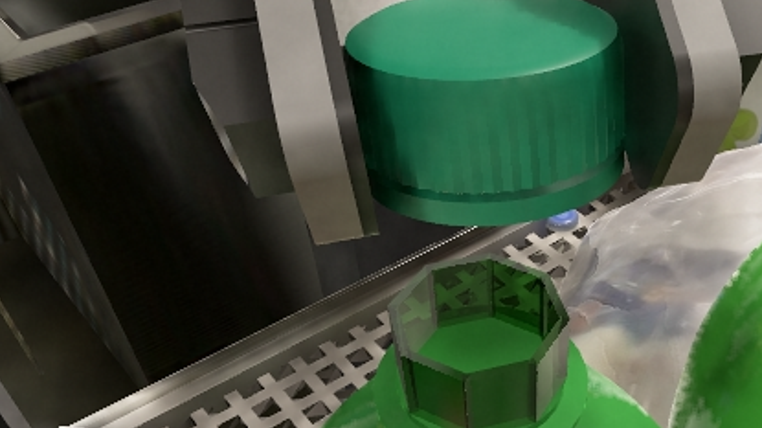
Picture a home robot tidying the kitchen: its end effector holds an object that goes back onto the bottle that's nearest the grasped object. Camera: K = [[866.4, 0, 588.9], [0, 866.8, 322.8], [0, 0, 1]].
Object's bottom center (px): (494, 161)
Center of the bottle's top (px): (479, 312)
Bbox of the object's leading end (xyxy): [362, 109, 624, 227]
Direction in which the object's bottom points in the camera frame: [0.02, 0.80, 0.60]
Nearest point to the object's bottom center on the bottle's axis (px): (470, 156)
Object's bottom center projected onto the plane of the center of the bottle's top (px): (499, 316)
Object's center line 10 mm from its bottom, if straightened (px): (492, 87)

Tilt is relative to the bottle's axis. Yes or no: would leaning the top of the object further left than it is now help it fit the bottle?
no

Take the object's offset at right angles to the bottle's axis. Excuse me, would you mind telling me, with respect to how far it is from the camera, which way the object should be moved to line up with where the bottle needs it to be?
Farther from the camera

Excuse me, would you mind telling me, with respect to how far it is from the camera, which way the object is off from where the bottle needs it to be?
Too near the camera

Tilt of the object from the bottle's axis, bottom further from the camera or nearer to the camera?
Nearer

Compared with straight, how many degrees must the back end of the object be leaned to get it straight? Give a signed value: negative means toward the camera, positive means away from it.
-9°
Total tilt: 10 degrees
